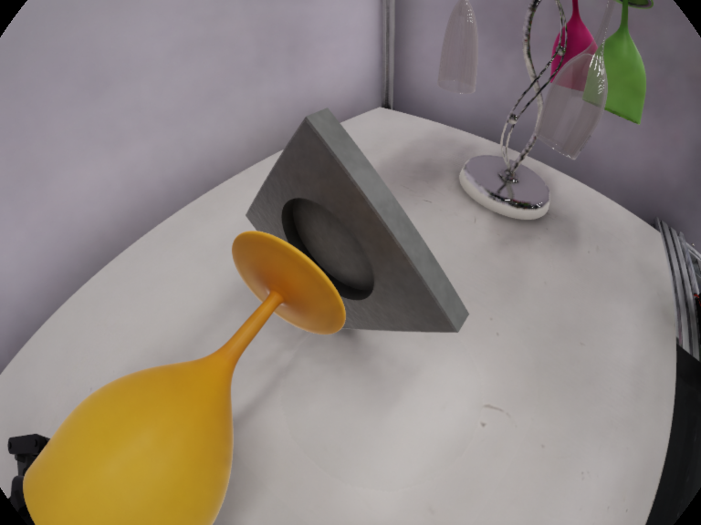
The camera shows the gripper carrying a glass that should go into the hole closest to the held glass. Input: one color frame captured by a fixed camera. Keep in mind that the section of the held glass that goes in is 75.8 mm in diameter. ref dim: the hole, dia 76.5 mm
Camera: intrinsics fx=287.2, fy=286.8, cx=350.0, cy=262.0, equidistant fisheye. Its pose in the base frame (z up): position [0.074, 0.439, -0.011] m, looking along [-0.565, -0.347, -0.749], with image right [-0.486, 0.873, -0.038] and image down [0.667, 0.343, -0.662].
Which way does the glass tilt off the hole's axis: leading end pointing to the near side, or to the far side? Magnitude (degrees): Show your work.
If it were straight, the glass would be seen about 73° from end-on
It's seen about 64° from end-on
Its rear end leans 73 - 64 = 9° to the near side, so its leading end points to the far side
Final answer: Far side, 9°
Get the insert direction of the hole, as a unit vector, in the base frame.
[-0.98, 0.18, 0.00]
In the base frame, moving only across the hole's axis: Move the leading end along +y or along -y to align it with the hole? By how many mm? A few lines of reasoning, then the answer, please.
Move toward the bottom of the picture ≈ -0.3 mm, along [0.14, 0.79, -0.59]
Move to the far side ≈ 5.7 mm, along [-0.10, -0.58, -0.81]
y: -0.3 × 0.79 + 5.7 × -0.58 = -3.5 mm
Final answer: -y, 3.5 mm
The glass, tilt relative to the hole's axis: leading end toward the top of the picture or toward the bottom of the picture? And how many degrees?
Up, 8°
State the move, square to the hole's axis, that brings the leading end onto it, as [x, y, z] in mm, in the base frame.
[-0.6, -3.5, -4.4]
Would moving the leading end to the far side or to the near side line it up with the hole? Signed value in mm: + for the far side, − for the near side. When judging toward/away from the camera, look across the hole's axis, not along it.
5.7
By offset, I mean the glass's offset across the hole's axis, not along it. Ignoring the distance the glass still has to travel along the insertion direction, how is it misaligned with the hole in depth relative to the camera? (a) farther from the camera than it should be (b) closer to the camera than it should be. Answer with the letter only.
b
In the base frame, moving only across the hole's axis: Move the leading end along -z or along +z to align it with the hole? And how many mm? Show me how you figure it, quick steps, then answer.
Move toward the bottom of the picture ≈ -0.3 mm, along [0.14, 0.79, -0.59]
Move to the far side ≈ 5.7 mm, along [-0.10, -0.58, -0.81]
z: -0.3 × -0.59 + 5.7 × -0.81 = -4.4 mm
Final answer: -z, 4.4 mm
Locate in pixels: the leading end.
x=285, y=286
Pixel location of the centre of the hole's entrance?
x=323, y=252
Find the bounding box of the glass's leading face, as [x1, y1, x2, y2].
[234, 229, 346, 331]
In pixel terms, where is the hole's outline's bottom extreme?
x=363, y=299
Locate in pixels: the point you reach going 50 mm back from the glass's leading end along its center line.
x=227, y=357
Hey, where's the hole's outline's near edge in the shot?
x=350, y=230
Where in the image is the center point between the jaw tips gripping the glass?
x=93, y=439
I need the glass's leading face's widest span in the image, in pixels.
138 px
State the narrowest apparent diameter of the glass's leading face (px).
63 px
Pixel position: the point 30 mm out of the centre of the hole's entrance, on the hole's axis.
x=288, y=283
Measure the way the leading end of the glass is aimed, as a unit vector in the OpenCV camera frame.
[0.46, -0.64, 0.61]
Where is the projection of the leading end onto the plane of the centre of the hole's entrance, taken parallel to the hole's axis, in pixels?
x=327, y=250
